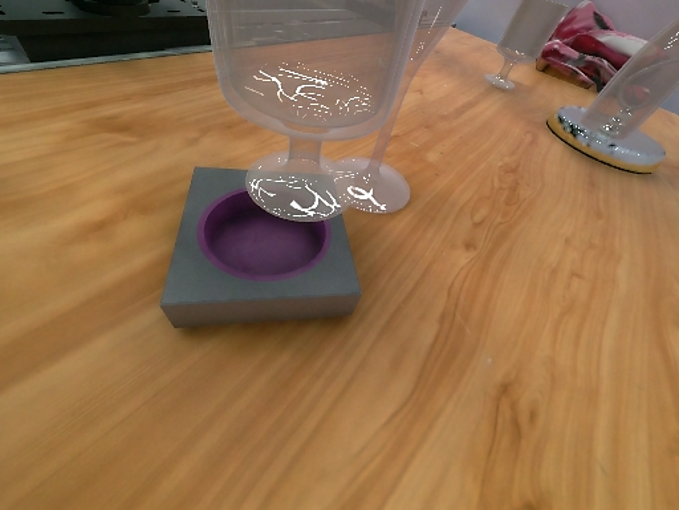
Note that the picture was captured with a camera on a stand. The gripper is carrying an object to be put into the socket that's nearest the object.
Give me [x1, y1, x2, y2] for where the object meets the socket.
[60, 0, 470, 410]
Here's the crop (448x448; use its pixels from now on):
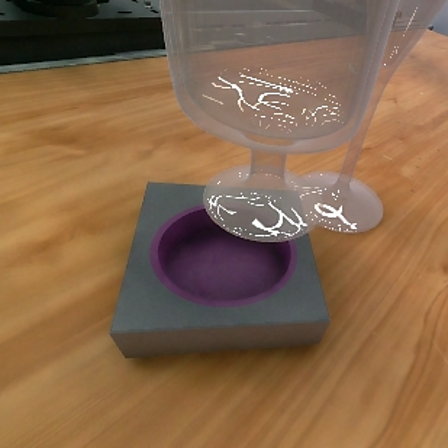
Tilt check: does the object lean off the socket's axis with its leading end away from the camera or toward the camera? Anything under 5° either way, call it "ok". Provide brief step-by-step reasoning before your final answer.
If it were straight, the object would be seen about 53° from end-on
It's seen about 53° from end-on
Its rear end leans 53 - 53 = 0°
=> ok
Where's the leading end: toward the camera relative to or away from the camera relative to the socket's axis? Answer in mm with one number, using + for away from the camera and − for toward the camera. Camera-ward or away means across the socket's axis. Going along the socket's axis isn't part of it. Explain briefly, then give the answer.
Leading end at (265, 203), socket at (227, 247)
Gap along the axis ≈ 15.1 mm
Pushed straight in, it lands at (262, 226)
Its miss has a component of 23.8 px away from the camera
Scale that way ≈ 1.39 px/mm
Offset = 23.8 / 1.39 = 17.1 mm
=> 17.1
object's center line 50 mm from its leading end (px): (274, 89)
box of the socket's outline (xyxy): [158, 206, 290, 300]
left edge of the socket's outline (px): (159, 243)
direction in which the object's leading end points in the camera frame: [-0.17, 0.63, 0.76]
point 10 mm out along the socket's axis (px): (227, 232)
